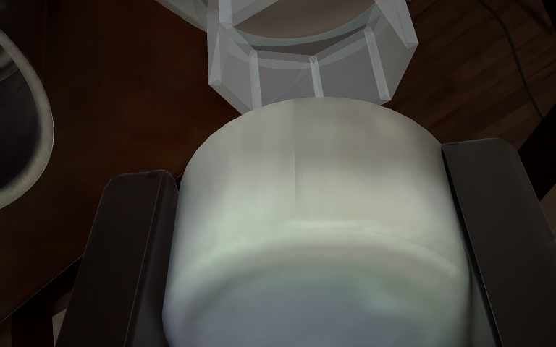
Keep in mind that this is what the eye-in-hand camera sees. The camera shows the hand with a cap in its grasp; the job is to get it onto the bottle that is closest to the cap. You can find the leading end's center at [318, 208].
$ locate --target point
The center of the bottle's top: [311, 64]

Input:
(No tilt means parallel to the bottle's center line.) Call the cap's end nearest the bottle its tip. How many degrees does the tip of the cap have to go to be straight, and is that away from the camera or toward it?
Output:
11°, toward the camera
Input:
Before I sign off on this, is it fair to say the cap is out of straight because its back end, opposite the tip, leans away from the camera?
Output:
No
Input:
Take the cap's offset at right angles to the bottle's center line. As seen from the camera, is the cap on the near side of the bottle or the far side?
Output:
far
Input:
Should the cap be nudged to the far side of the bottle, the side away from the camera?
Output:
No
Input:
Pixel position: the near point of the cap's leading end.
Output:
[301, 95]
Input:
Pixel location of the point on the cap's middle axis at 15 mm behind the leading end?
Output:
[323, 325]
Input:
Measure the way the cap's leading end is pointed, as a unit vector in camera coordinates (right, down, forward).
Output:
[0.01, -0.67, 0.74]
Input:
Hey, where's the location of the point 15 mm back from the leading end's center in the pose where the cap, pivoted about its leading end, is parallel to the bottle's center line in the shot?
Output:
[337, 339]
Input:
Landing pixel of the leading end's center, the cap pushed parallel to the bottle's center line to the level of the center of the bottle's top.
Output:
[301, 96]
